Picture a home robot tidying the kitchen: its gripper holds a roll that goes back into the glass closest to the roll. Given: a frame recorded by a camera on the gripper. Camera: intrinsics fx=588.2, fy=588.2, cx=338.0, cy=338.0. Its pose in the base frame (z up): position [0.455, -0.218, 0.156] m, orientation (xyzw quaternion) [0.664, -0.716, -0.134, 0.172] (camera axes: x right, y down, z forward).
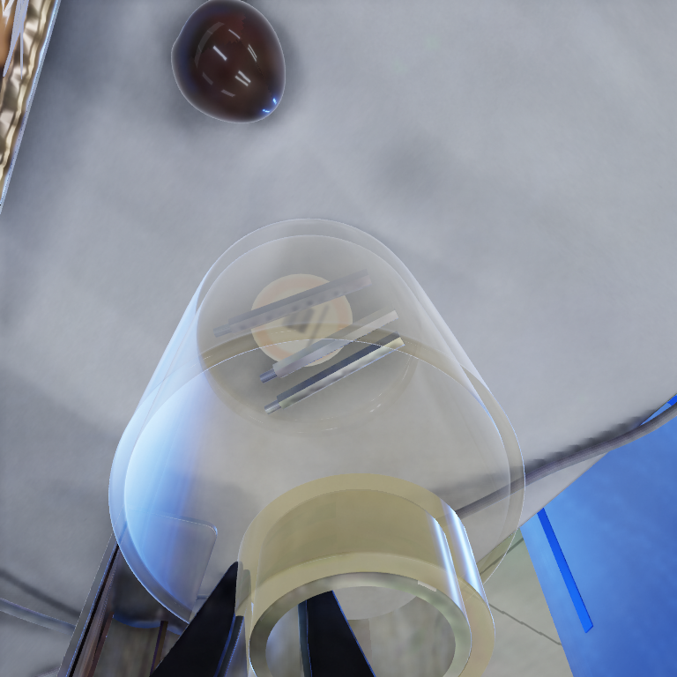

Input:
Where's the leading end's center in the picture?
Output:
(354, 564)
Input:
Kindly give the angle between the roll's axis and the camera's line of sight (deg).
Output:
47.2
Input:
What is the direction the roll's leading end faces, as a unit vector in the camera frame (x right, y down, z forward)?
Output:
[-0.03, -0.44, 0.90]
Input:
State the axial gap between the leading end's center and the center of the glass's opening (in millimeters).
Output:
11
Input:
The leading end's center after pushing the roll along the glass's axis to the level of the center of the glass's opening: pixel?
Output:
(349, 522)
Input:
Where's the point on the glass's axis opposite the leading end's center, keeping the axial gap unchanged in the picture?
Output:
(324, 553)
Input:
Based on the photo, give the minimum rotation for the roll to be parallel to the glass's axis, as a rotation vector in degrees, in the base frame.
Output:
[2, 1, 0]
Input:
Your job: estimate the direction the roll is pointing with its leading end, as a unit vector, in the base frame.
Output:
[0.02, -0.04, -1.00]
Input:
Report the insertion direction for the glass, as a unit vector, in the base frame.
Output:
[0.00, 0.00, -1.00]
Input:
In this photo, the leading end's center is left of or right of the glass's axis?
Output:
Right
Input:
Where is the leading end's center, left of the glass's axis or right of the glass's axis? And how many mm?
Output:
5 mm right
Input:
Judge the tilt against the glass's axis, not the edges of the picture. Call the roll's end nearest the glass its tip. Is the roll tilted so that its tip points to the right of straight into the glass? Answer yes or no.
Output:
yes
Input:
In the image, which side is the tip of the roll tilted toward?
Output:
Right
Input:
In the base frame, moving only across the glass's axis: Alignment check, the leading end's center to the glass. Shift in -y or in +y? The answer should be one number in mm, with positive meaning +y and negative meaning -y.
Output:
5
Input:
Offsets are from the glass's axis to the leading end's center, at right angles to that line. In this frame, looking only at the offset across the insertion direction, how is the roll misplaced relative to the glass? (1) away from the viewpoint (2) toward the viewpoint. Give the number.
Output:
1
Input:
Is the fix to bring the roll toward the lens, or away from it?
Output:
Toward the lens, 3 mm.
